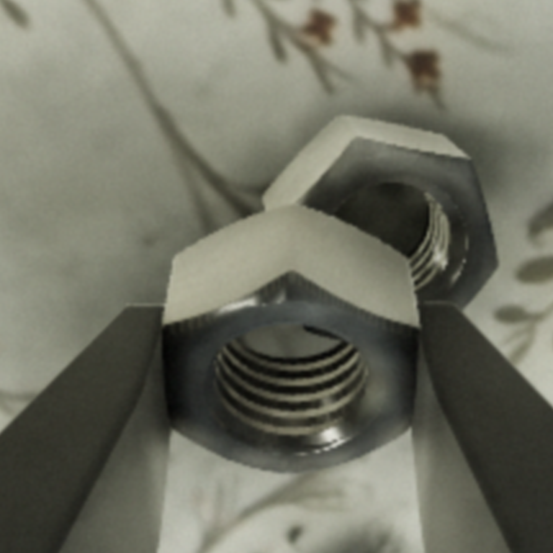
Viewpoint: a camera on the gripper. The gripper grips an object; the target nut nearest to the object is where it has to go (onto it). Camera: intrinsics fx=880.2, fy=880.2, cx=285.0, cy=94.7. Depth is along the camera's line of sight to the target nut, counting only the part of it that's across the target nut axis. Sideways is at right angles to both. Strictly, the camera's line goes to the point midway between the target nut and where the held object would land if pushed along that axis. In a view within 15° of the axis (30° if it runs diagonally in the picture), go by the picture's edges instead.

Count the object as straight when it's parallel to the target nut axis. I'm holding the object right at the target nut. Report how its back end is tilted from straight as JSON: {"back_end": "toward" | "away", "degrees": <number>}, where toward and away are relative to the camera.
{"back_end": "away", "degrees": 12.5}
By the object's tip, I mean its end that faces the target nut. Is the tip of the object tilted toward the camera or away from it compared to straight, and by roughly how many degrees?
Toward the camera, 12.5°
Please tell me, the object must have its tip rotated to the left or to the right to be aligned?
To the left.
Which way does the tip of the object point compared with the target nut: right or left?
Right
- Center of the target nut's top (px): [390, 251]
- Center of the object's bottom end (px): [290, 299]
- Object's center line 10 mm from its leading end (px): [290, 374]
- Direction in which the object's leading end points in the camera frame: [0.01, -0.49, 0.87]
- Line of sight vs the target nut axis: 26.9 deg
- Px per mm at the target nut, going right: 9.3
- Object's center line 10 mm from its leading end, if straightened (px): [305, 347]
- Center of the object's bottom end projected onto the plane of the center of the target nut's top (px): [285, 281]
